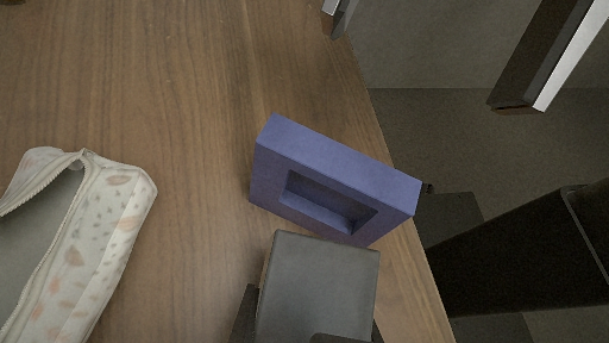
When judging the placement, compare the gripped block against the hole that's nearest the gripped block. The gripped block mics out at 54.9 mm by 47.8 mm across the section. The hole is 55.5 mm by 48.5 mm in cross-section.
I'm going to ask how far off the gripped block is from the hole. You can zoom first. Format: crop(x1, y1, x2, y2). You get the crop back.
crop(200, 53, 490, 343)
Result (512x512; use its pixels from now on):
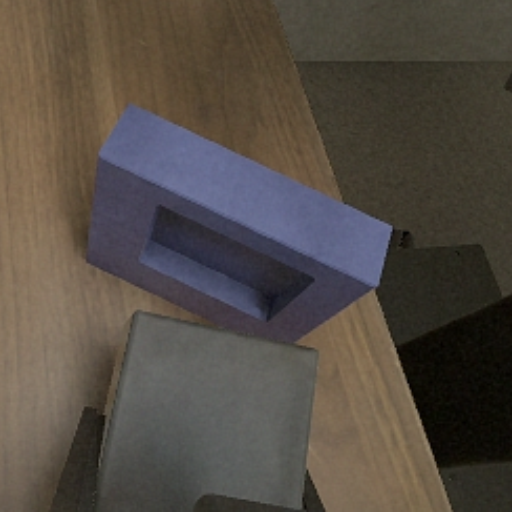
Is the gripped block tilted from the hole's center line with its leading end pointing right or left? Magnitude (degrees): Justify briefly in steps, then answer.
Leading end at (212, 333)
50 mm back along its center line: (182, 503)
If it were straight, that would be at (148, 494)
The difference has a component of 36.7 px right
At about 3.54 px/mm, that's 36.7 / 3.54 = 10.4 mm
Its back end leans asin(10.4 / 50) = 12° that way, so its leading end points left
=> 12° left
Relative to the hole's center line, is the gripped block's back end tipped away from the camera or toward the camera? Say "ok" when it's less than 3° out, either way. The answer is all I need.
Away
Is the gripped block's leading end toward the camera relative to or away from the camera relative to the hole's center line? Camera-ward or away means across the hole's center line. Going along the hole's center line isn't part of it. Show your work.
Leading end at (212, 333), hole at (217, 269)
Gap along the axis ≈ 24.5 mm
Pushed straight in, it lands at (237, 269)
Its miss has a component of 7.1 px toward the camera
Scale that way ≈ 1.27 px/mm
Offset = 7.1 / 1.27 = 5.6 mm
=> Toward
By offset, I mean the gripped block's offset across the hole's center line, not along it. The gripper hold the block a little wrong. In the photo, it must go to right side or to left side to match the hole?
Left side
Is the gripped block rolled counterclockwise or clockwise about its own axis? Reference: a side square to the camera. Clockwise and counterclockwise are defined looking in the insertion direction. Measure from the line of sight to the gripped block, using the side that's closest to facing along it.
Clockwise
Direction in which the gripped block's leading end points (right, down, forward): [0.19, -0.94, 0.29]
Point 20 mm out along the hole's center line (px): (197, 319)
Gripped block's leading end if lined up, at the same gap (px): (192, 331)
